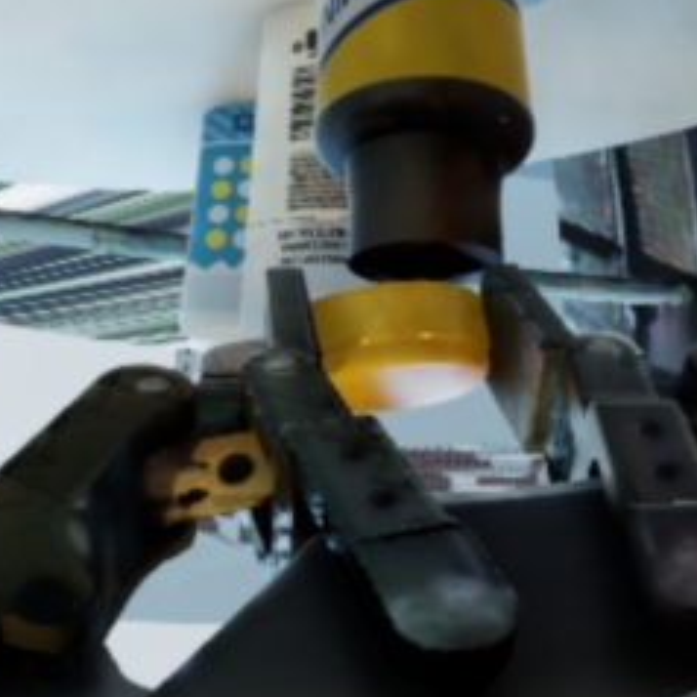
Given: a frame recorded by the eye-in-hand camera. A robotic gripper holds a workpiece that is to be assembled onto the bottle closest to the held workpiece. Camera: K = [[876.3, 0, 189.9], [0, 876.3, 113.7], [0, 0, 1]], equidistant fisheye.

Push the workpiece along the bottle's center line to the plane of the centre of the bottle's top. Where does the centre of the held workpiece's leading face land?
(387, 272)

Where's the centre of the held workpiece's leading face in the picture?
(385, 318)

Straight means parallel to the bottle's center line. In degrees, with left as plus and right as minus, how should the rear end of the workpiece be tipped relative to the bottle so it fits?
+8°

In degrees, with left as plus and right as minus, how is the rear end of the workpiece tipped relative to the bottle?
-8°

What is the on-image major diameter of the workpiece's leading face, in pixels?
198 px

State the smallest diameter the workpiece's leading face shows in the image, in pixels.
63 px

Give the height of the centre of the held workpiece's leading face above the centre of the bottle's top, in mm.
9.6 mm

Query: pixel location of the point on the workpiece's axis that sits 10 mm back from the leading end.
(390, 365)

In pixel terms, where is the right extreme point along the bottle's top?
(504, 265)

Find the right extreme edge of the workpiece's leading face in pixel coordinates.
(483, 305)

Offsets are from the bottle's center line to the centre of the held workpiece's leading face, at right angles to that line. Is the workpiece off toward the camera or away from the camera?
away from the camera

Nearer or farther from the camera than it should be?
farther

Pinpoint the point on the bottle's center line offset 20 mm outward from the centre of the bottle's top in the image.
(423, 364)

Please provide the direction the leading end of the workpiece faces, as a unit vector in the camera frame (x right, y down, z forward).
[-0.01, -0.84, 0.54]

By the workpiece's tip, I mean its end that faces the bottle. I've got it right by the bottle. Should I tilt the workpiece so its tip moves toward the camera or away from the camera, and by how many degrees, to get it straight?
Tip toward the camera, 5°

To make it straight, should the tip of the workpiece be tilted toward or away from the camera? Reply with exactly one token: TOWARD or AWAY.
TOWARD

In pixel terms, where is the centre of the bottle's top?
(425, 266)
